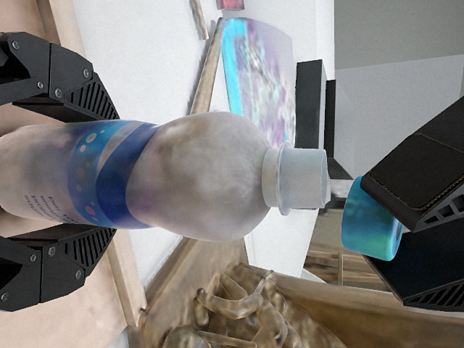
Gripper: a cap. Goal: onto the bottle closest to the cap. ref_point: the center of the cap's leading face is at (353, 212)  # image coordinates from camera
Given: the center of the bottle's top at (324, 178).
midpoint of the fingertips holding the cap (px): (380, 240)
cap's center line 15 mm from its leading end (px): (394, 221)
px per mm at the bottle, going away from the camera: 0.3
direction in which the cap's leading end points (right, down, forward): [-0.78, -0.16, 0.61]
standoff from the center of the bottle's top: 11.6 mm
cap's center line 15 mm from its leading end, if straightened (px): (395, 214)
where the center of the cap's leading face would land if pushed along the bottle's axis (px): (324, 210)
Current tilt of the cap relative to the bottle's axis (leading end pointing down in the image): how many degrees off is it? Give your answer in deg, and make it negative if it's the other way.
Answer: -9
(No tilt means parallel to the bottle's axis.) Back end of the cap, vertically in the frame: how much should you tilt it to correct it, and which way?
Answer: 9°, up
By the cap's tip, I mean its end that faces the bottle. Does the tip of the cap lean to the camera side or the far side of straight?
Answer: It leans to the far side, by 13°.
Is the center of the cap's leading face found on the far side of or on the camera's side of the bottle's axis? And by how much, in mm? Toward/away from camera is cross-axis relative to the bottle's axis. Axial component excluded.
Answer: Can't tell exactly from this view: somewhere between 4.0 mm to the camera's side and 11.0 mm to the far side. I'd look again from closer, or from another side.
